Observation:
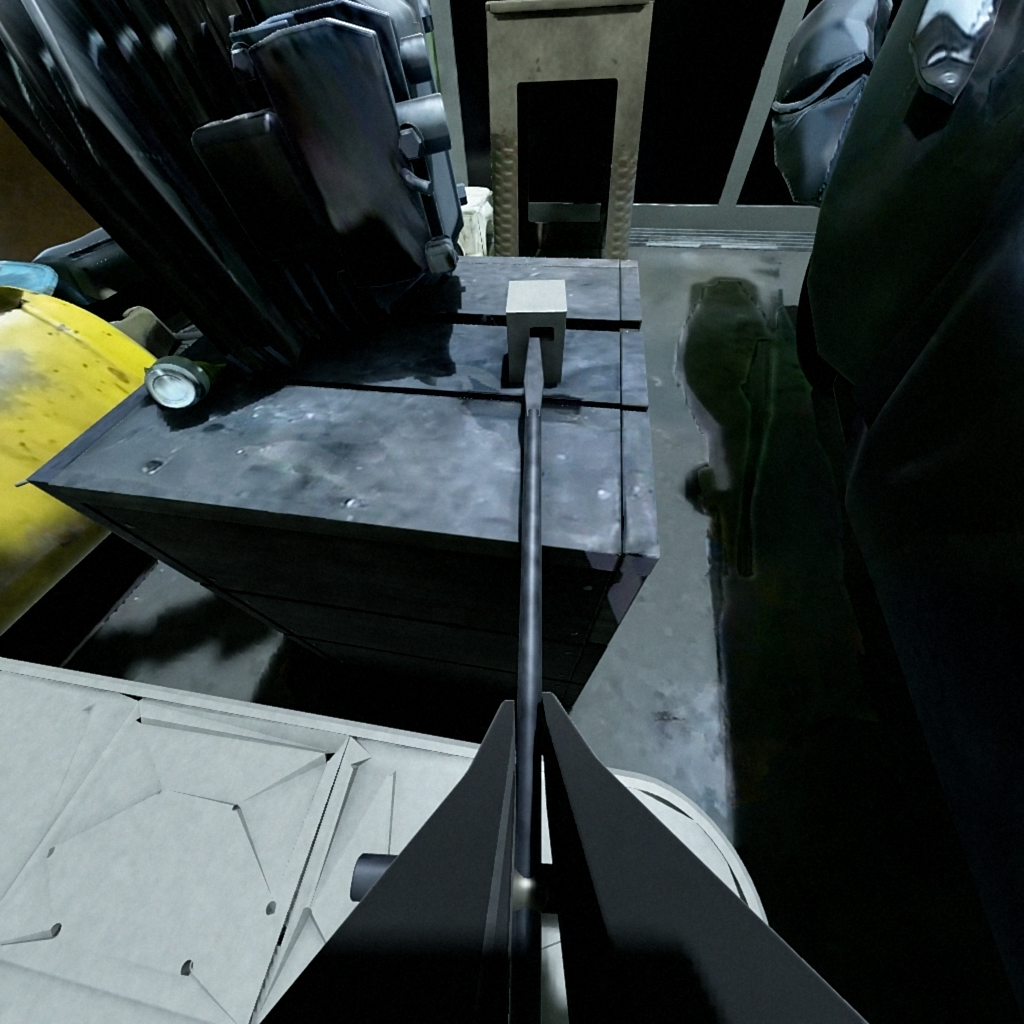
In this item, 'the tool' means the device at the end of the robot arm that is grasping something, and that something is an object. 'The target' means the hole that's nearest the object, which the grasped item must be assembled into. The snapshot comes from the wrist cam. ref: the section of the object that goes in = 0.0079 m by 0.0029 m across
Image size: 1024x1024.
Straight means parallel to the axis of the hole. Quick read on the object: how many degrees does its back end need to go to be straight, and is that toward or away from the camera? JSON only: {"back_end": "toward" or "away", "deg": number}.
{"back_end": "toward", "deg": 8}

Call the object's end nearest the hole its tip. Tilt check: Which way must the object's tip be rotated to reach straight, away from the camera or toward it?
The tip must be rotated 8° away from the camera.

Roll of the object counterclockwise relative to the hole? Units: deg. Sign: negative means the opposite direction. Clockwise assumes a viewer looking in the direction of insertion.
-1

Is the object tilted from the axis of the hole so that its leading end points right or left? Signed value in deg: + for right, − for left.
0

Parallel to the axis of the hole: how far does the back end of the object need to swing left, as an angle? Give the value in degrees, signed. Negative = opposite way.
0
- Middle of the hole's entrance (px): (541, 334)
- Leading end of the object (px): (534, 338)
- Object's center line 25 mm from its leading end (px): (533, 374)
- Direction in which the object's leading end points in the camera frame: [0.04, -0.88, 0.46]
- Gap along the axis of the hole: 3.3 mm
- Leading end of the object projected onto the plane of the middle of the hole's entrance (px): (534, 334)
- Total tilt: 8°
